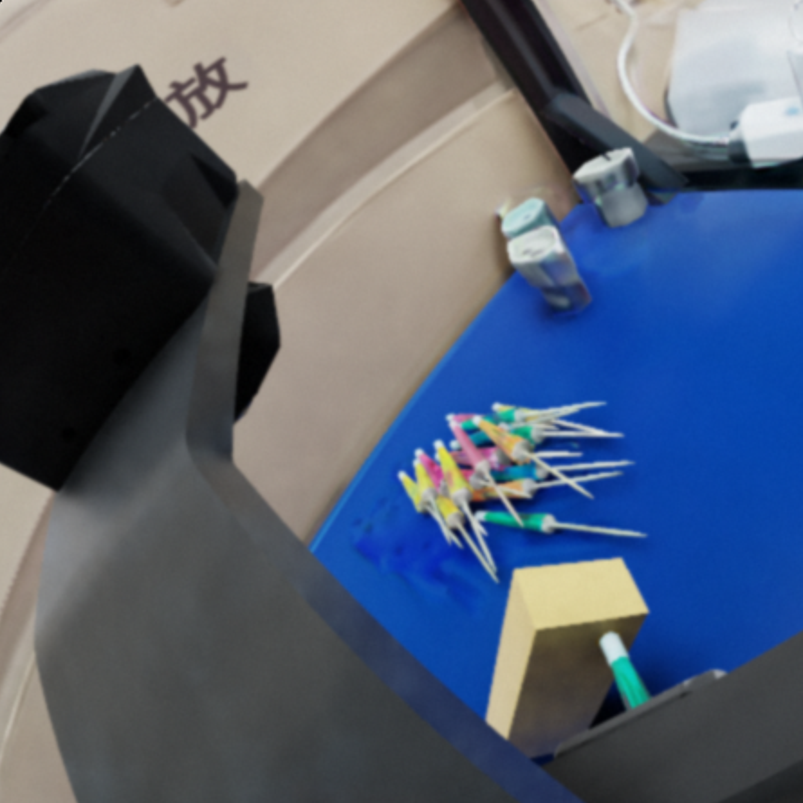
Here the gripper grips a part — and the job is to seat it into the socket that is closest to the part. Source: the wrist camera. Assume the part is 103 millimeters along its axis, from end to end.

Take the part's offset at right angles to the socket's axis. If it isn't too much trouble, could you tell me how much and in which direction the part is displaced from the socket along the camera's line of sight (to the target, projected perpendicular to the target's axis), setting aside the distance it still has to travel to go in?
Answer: 4.9 mm toward the camera
